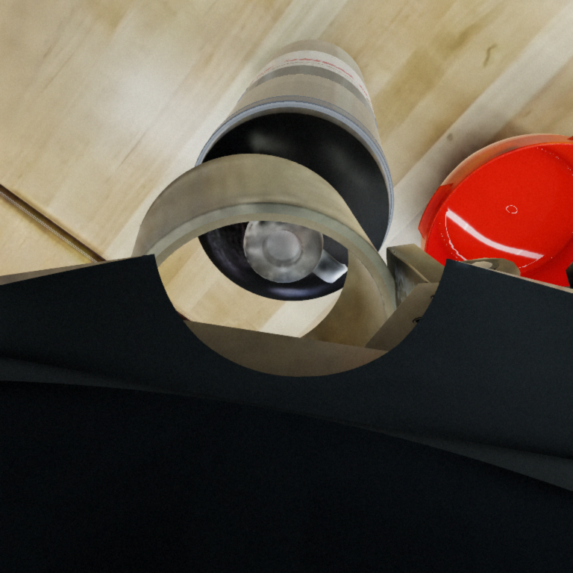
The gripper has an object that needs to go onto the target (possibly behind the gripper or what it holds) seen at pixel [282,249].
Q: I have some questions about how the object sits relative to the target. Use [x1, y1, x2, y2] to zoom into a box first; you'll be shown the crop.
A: [90, 80, 440, 430]
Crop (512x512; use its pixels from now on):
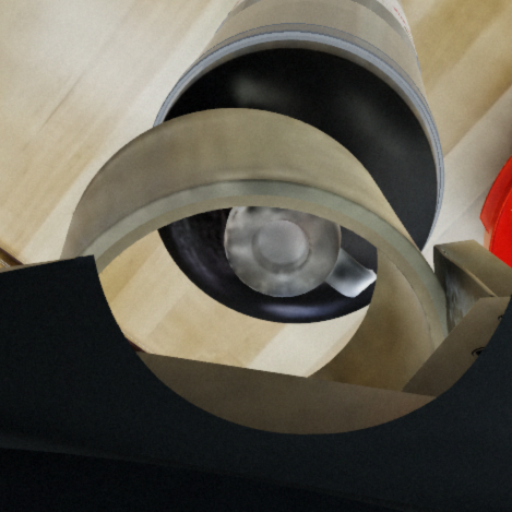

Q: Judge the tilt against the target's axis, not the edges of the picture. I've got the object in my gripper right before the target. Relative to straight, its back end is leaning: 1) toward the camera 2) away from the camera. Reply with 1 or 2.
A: 1

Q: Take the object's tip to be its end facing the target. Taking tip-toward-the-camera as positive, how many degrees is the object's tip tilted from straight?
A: -4 degrees

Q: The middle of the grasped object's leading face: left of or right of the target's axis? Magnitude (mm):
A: left, 8 mm

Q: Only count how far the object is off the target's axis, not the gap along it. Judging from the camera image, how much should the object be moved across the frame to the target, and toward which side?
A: 8 mm toward the right

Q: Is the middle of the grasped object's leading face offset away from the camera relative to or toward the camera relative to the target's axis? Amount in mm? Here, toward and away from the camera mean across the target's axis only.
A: away, 3 mm

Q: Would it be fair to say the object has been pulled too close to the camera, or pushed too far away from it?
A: pushed
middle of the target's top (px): [280, 247]
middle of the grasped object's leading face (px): [233, 271]
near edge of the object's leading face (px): [270, 109]
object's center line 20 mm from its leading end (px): [241, 314]
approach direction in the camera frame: [0.07, -0.43, 0.90]
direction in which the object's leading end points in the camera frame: [-0.11, -0.40, 0.91]
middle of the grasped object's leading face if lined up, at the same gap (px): [276, 269]
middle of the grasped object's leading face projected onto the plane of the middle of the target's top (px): [240, 249]
